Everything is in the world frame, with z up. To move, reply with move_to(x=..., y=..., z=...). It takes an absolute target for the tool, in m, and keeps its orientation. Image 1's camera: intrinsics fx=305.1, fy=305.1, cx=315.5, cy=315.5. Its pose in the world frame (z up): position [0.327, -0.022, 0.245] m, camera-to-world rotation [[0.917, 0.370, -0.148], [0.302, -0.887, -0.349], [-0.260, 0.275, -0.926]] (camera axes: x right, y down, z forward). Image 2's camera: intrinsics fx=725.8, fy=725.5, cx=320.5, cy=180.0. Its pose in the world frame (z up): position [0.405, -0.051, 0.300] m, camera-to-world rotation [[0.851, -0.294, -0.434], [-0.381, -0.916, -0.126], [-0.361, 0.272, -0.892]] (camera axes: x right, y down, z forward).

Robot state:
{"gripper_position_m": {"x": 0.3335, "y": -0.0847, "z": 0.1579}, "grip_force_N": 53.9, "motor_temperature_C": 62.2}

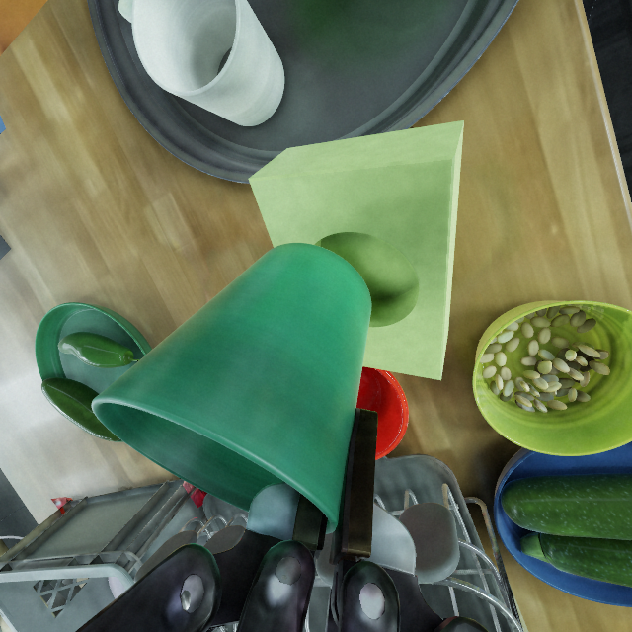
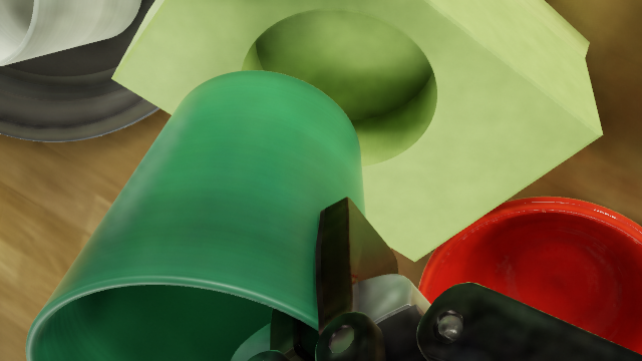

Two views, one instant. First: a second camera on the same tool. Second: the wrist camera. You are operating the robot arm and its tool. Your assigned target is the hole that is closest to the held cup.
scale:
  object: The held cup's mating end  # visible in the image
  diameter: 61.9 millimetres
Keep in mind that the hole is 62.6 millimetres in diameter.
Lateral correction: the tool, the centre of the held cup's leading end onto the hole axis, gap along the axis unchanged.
move_to(x=0.3498, y=-0.0921, z=0.1536)
